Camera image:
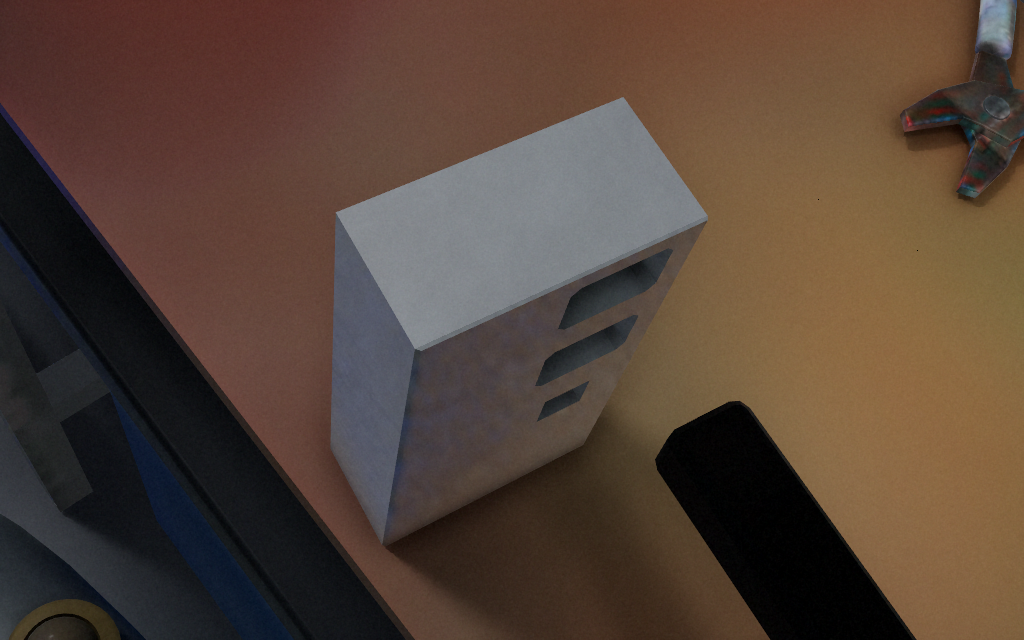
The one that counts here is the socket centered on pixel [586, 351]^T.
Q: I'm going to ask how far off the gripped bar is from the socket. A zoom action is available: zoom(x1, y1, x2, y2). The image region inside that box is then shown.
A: zoom(440, 90, 990, 640)
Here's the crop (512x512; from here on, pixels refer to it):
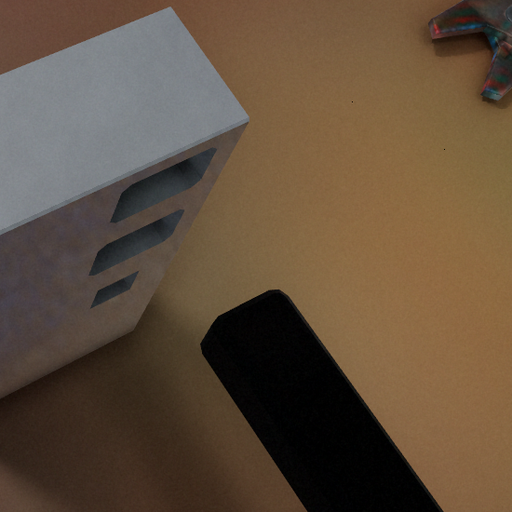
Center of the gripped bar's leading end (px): (237, 313)
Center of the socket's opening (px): (136, 243)
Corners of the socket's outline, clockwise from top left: (99, 247), (187, 205), (169, 238), (87, 278)
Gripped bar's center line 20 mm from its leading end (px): (303, 409)
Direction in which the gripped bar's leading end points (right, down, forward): [-0.50, -0.78, 0.37]
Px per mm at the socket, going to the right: 5.3
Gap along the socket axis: 23 mm
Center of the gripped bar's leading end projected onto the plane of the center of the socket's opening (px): (167, 207)

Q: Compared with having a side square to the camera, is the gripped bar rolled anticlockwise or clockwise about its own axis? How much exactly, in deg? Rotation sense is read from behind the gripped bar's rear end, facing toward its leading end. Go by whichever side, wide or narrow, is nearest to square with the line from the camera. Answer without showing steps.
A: 28° clockwise

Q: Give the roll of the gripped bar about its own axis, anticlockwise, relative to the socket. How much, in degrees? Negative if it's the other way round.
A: -2

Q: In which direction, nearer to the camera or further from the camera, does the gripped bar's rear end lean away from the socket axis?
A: Nearer

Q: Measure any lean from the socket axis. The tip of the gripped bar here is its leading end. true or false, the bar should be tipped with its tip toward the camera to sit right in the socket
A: true

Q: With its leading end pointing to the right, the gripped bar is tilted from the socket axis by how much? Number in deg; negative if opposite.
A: -1

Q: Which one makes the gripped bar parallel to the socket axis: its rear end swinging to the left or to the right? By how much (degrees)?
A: 1° left

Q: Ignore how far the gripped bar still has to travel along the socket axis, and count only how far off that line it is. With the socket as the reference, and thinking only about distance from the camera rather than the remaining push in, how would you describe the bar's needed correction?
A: Further from the camera
